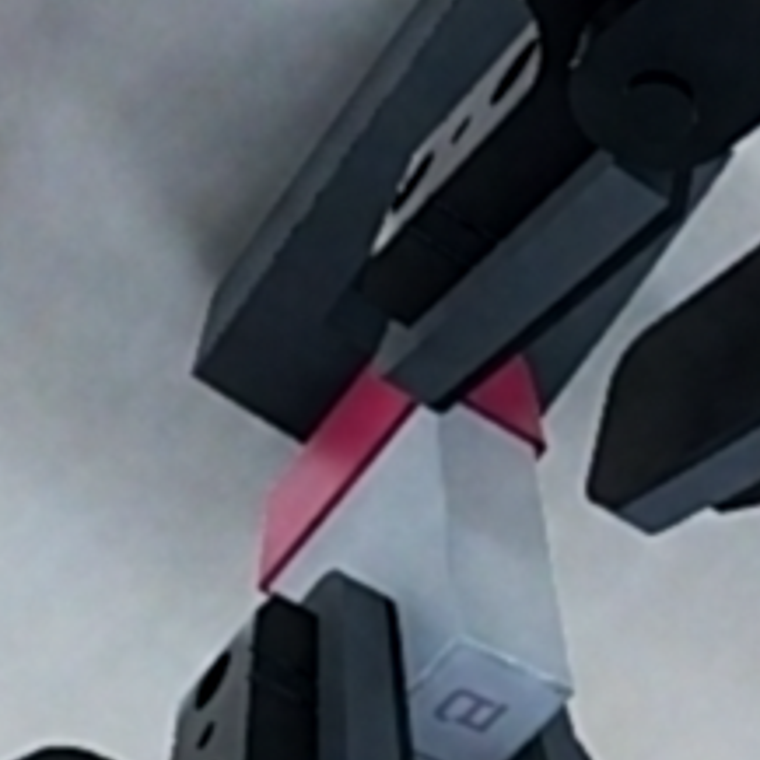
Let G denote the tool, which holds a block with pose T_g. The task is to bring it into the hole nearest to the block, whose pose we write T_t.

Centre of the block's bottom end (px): [393, 432]
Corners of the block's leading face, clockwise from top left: [421, 296], [529, 363], [369, 553], [264, 496]
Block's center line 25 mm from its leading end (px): [399, 536]
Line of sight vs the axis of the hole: 16.6°
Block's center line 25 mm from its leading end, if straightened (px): [405, 515]
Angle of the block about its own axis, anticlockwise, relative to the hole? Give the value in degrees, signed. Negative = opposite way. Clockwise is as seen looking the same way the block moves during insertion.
-0.1
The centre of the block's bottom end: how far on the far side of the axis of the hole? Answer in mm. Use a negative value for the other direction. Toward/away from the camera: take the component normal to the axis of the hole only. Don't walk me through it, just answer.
+23
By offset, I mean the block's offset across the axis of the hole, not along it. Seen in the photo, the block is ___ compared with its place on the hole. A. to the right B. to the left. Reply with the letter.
B
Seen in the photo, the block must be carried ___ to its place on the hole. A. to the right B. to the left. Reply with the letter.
A
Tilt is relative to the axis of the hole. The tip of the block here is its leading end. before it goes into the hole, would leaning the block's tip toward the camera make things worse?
yes
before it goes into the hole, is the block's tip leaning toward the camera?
yes
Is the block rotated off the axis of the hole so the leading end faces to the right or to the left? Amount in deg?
3.3° right
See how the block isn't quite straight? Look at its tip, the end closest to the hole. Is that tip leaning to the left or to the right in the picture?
Right
